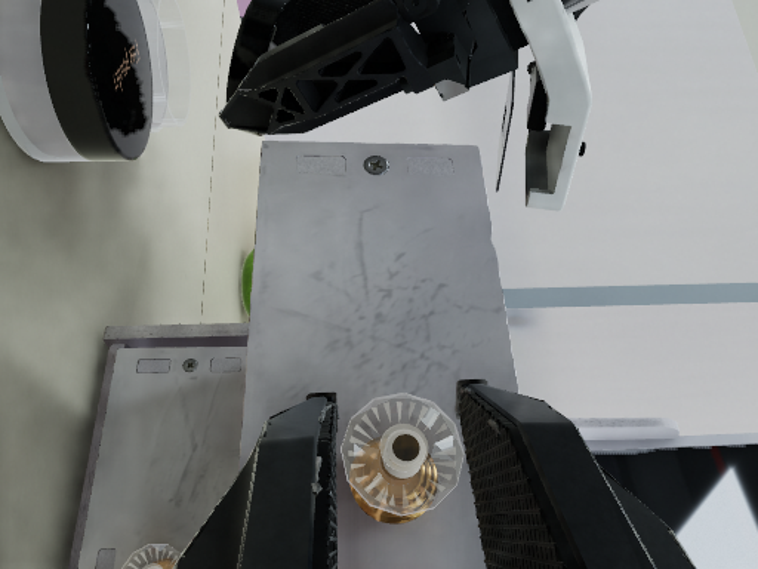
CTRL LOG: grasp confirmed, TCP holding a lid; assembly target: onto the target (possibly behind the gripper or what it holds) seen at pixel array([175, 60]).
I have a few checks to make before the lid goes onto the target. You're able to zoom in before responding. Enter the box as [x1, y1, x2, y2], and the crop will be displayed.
[120, 0, 350, 230]
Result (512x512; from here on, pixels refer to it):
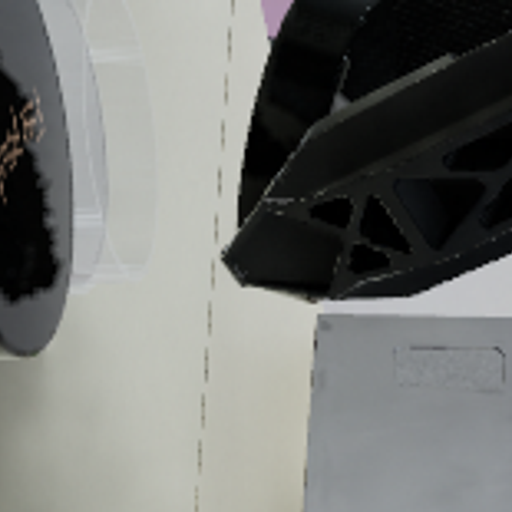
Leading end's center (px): [288, 136]
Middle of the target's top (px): [123, 134]
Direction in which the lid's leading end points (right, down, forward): [-0.96, -0.28, -0.03]

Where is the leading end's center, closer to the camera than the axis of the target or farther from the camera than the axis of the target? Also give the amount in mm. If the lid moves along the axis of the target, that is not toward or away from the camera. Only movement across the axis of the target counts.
Unclear from this view: somewhere between 3.0 mm farther and 13.0 mm farther. I'd look again from closer, or from another side.

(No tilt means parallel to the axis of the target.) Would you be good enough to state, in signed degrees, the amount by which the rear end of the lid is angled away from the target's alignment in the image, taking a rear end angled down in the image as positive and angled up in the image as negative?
+16°

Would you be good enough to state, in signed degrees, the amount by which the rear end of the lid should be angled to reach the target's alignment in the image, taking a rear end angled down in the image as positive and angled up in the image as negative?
-16°

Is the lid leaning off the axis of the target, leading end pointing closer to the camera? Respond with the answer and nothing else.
No

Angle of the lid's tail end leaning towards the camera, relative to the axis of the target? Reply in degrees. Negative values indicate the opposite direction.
+6
